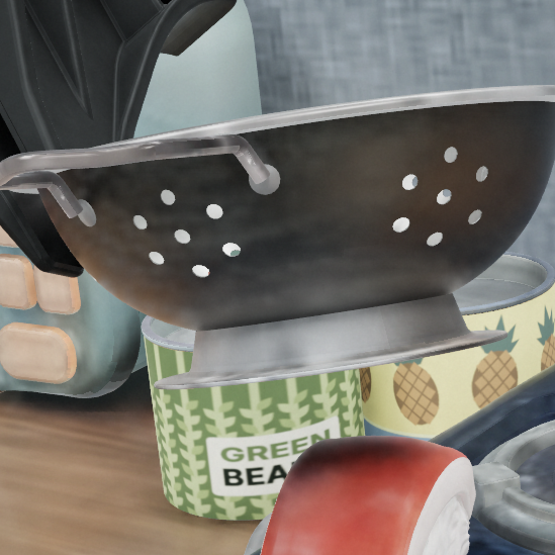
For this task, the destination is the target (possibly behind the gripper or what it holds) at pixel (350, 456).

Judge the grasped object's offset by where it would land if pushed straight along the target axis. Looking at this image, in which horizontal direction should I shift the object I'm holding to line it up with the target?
To the right.
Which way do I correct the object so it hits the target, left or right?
right
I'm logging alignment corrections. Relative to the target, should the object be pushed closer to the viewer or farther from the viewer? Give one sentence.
It should be pushed farther from the viewer.
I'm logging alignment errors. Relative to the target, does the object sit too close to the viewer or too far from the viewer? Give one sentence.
It sits too close to the viewer.
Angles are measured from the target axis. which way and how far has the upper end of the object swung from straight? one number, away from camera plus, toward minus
+16.2°
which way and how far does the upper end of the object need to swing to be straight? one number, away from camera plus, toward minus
-16.2°
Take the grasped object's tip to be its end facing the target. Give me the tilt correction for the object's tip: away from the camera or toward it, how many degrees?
Away from the camera, 16.2°
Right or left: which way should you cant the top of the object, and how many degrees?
Right, 2.7 degrees
